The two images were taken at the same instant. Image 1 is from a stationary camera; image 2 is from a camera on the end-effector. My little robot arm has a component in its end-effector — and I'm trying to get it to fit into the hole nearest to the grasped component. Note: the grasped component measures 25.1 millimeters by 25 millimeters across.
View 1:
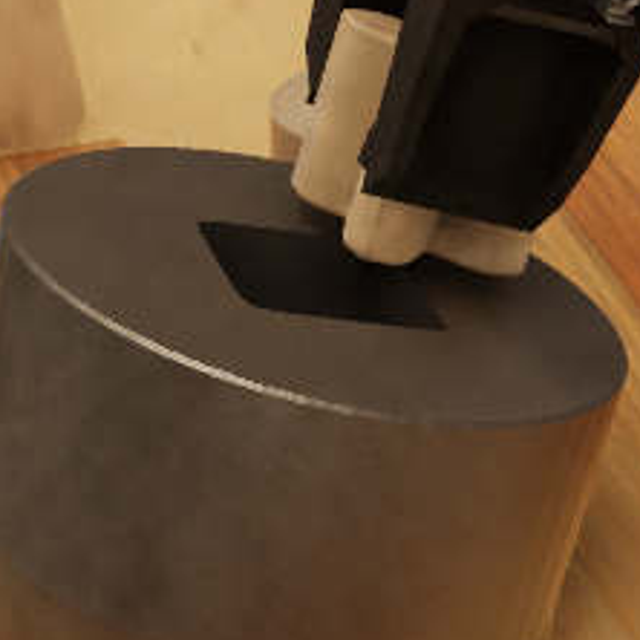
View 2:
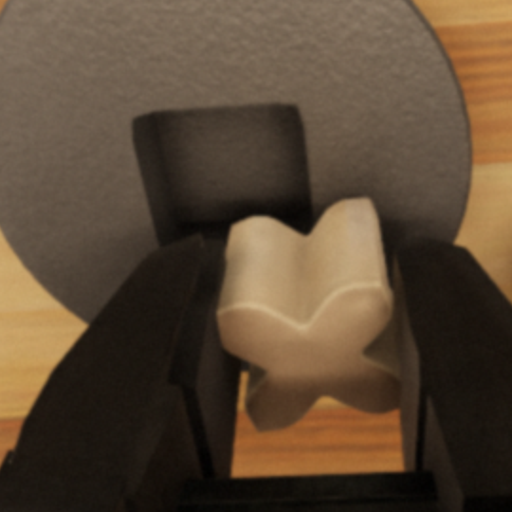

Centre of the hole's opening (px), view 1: (319, 274)
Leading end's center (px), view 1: (402, 231)
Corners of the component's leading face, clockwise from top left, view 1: (282, 182), (443, 201), (525, 281), (358, 264)
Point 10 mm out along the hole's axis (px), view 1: (339, 203)
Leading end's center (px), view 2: (315, 266)
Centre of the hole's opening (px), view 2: (227, 187)
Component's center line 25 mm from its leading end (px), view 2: (314, 361)
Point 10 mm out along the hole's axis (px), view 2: (219, 215)
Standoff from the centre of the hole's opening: 2.1 mm
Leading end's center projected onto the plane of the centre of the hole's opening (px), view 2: (315, 260)
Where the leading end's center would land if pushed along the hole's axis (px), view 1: (398, 246)

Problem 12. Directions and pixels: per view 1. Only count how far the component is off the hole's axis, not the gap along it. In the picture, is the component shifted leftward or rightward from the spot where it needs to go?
It's shifted rightward.

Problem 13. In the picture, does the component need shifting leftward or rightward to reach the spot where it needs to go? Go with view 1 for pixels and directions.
It needs shifting leftward.

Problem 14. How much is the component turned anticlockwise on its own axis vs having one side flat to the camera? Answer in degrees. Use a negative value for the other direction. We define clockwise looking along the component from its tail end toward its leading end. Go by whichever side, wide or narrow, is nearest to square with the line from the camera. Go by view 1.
31.6

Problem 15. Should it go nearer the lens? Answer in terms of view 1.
Yes

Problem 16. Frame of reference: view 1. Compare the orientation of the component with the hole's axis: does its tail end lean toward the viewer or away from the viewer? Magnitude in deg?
Away, 0.3°

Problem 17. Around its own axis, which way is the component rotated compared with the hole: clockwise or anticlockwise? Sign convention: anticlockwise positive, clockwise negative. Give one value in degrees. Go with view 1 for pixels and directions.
7.6

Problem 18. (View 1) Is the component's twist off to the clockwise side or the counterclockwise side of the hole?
counterclockwise

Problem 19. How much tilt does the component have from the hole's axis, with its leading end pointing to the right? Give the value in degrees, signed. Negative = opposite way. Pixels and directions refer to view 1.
-1.5

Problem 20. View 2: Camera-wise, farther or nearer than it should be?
Farther

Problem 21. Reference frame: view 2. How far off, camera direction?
11.9 mm too far from the camera.
